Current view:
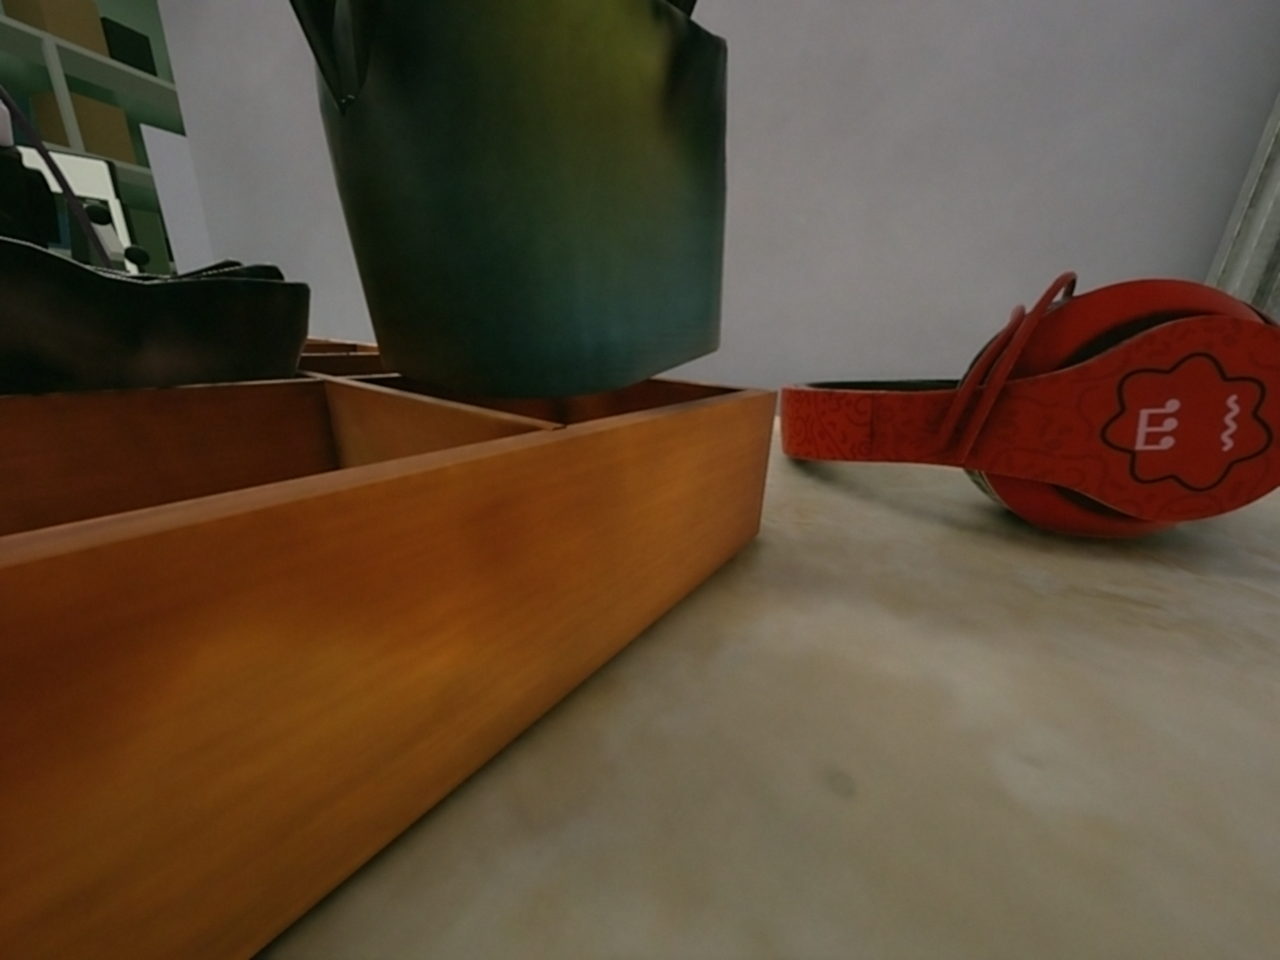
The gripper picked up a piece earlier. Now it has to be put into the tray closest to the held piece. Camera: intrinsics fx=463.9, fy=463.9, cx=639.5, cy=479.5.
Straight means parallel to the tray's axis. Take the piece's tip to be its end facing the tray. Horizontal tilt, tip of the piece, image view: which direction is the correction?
Left
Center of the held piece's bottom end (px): (559, 352)
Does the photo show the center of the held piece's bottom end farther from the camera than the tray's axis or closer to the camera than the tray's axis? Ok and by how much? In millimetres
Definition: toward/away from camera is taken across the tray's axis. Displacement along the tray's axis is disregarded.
Can't tell exactly from this view: probably between 7.0 mm closer and 3.0 mm farther. A closer look or another angle would help.
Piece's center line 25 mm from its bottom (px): (549, 253)
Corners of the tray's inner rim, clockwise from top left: (338, 379), (558, 367), (749, 390), (558, 427)
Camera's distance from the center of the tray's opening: 13.7 cm
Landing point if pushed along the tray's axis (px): (559, 384)
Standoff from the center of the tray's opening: 9.0 mm
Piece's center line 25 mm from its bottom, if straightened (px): (558, 254)
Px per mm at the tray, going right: 3.6
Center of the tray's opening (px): (558, 385)
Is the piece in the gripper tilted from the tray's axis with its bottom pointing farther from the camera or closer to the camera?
Farther
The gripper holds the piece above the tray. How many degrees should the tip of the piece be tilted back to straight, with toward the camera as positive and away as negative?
+8°
